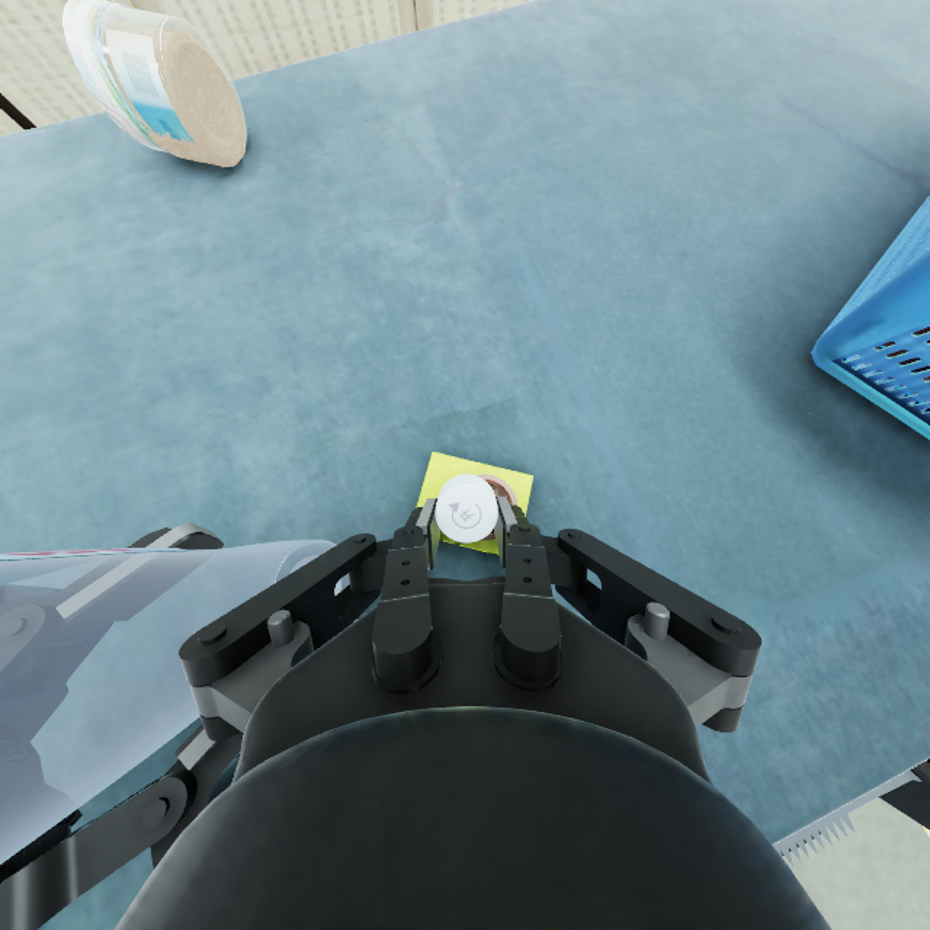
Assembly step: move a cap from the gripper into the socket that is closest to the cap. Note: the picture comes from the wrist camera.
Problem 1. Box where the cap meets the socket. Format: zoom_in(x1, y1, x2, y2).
zoom_in(380, 420, 550, 590)
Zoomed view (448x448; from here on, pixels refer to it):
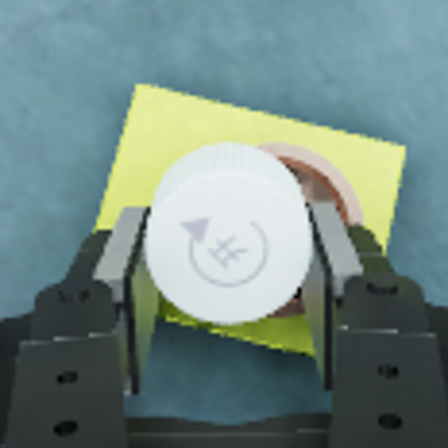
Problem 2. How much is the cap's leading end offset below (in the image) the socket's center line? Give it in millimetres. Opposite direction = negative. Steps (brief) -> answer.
Bottom at [228, 215], socket at [277, 227]
Gap along the axis ≈ 11.6 mm
Pushed straight in, it lands at [228, 220]
Its miss has a component of 7.6 px up in the image
Scale that way ≈ 4.46 px/mm
Offset = 7.6 / 4.46 = 1.7 mm
Final answer: -1.7
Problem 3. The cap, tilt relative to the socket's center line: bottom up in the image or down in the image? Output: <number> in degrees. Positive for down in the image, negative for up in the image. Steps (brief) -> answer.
Bottom at [228, 215]
10 mm back along its center line: [228, 232]
If it were straight, that would be at [228, 210]
The difference has a component of 22.4 px down in the image
At about 5.09 px/mm, that's 22.4 / 5.09 = 4.4 mm
Its tail end leans asin(4.4 / 10) = 26° that way, so its bottom points up in the image
Final answer: -26
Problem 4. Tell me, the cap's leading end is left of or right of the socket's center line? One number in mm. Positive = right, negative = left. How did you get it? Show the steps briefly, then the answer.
Bottom at [228, 215], socket at [277, 227]
Gap along the axis ≈ 11.6 mm
Pushed straight in, it lands at [228, 220]
Its miss has a component of 48.4 px left
Scale that way ≈ 4.47 px/mm
Offset = 48.4 / 4.47 = 10.8 mm
Final answer: -10.8
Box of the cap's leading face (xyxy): [152, 142, 304, 284]
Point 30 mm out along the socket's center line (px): [287, 214]
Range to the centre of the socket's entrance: 16.7 cm
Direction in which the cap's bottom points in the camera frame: [0.01, -0.22, 0.97]
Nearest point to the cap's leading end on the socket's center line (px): [280, 223]
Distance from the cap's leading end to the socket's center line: 11.0 mm
